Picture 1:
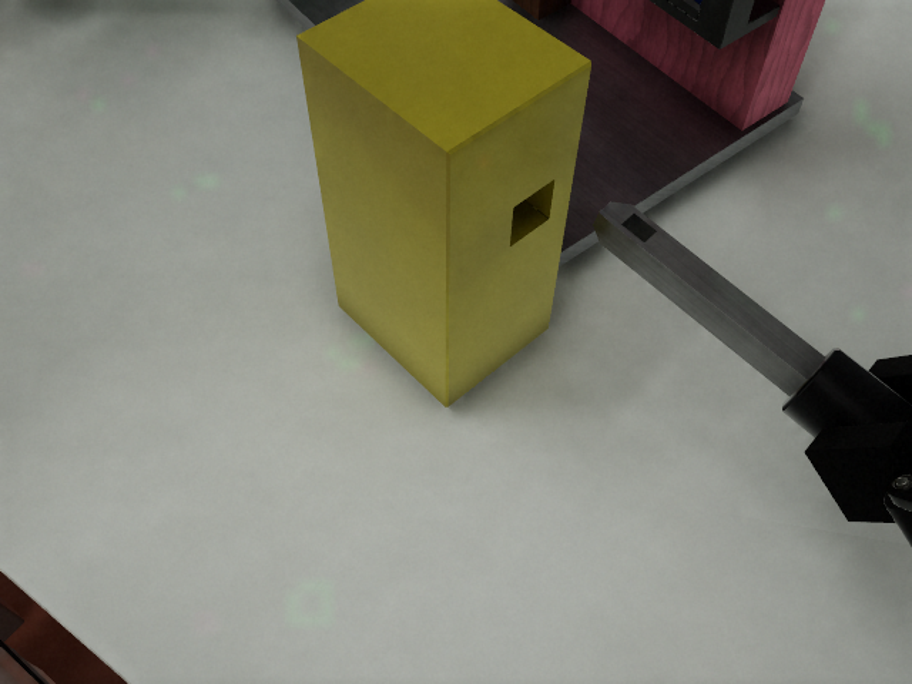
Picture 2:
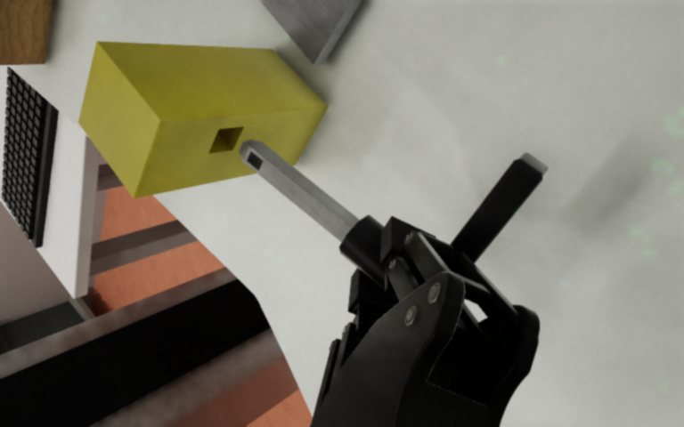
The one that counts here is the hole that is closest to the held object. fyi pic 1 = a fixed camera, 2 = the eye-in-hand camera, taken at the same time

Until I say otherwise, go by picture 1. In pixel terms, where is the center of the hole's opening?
(532, 213)
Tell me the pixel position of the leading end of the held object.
(601, 213)
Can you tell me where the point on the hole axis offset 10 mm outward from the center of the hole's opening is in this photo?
(563, 237)
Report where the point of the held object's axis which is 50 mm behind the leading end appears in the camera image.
(780, 355)
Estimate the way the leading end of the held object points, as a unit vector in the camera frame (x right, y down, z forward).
[-0.72, -0.64, 0.25]
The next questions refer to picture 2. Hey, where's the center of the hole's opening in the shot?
(226, 140)
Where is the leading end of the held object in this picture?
(244, 145)
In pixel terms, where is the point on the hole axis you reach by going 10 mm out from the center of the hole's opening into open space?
(239, 155)
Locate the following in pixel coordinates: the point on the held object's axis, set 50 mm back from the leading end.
(339, 221)
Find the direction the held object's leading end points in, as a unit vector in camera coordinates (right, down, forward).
[-0.76, -0.61, 0.24]
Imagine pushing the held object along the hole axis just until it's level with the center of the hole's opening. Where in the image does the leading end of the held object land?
(226, 124)
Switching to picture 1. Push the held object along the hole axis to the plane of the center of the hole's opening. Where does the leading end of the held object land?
(560, 182)
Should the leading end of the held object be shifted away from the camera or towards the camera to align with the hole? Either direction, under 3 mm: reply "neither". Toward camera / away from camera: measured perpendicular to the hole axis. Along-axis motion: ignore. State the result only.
neither
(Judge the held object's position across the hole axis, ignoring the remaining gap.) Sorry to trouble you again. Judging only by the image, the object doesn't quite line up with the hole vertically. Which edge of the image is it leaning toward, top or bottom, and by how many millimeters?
Top, 10 mm
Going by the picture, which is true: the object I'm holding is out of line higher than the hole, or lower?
higher
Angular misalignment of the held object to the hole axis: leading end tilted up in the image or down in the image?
up
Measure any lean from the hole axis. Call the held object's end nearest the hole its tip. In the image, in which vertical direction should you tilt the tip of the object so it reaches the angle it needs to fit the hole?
Down
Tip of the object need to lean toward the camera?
No
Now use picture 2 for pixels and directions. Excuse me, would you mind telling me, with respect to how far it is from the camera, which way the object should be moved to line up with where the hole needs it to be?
Farther from the camera
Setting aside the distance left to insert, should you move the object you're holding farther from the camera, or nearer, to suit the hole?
Farther
